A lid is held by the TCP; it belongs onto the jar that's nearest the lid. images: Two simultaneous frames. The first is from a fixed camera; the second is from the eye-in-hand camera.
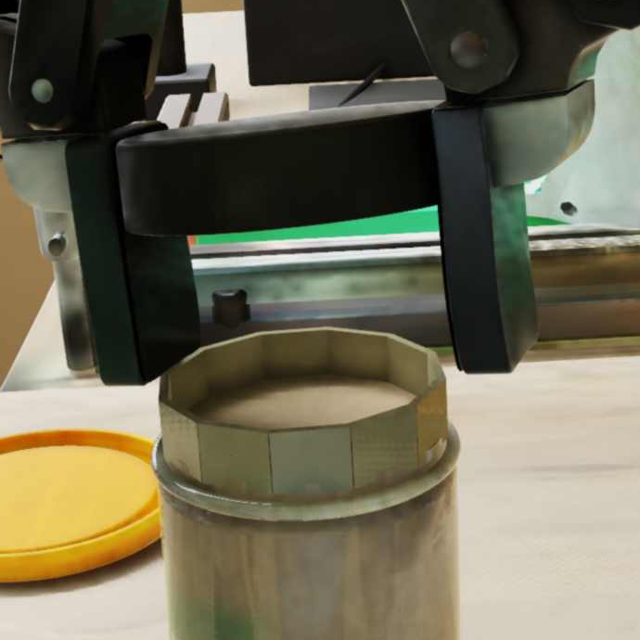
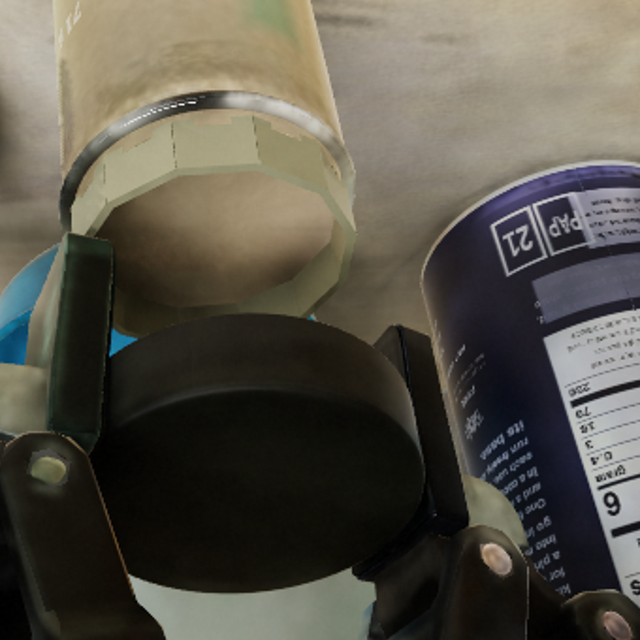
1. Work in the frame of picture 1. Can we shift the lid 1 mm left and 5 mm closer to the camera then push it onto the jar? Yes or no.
No. That move goes the wrong way. Swing the lid's back end 3.7° right and 9.6° closer to the camera, pivoting on its leading end. Move the lid 1 mm left and 5 mm farther from the camera. Then push it straight on.
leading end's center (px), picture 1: [299, 211]
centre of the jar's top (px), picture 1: [300, 375]
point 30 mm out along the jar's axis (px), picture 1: [288, 184]
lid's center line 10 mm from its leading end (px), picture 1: [290, 142]
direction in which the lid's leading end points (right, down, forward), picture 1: [0.12, 0.98, 0.14]
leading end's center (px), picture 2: [238, 434]
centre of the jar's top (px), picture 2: [214, 267]
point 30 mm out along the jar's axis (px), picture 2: [234, 434]
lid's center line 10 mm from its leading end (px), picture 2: [242, 489]
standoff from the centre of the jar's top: 27 mm
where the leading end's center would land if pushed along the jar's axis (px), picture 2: [220, 287]
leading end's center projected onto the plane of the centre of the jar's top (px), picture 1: [310, 386]
